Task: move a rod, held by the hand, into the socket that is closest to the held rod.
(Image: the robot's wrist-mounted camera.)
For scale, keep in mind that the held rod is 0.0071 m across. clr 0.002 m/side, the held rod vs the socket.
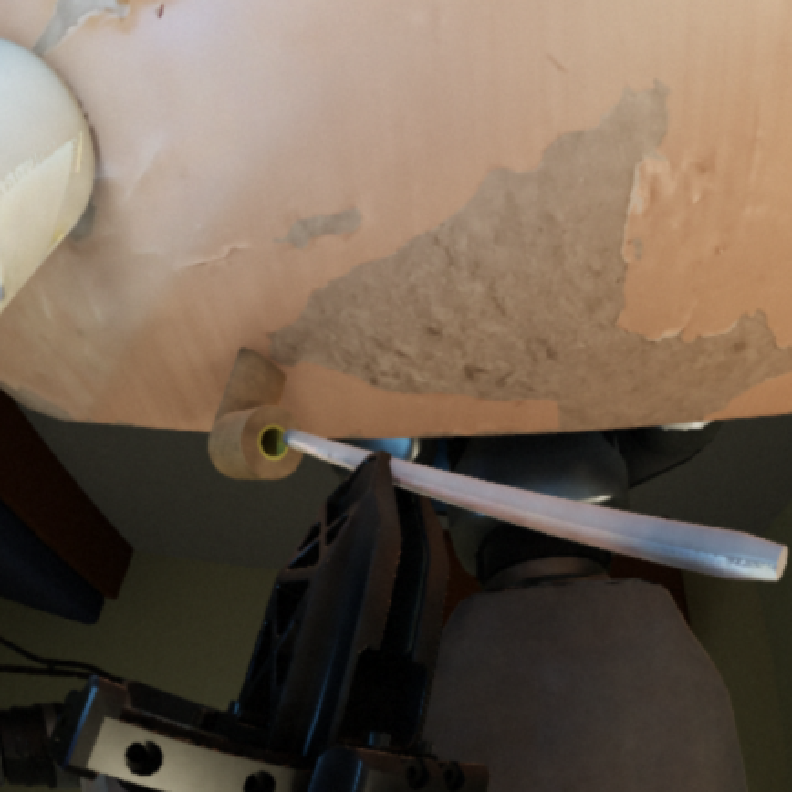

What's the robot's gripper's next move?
Swing the rod's rear end 10° toward the top of the picture and 11° to the far side, pivoting on its leading end. Shift the rod 6.2 mm to the near side. Then slide it straight in.
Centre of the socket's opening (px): (273, 442)
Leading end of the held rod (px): (291, 437)
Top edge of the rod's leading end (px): (290, 428)
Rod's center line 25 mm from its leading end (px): (318, 447)
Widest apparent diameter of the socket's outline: 29 px
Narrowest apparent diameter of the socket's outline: 25 px
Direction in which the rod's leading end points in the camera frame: [-0.42, 0.09, 0.90]
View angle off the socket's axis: 31°
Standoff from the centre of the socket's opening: 2.6 mm
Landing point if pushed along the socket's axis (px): (287, 438)
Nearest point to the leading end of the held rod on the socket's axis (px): (277, 442)
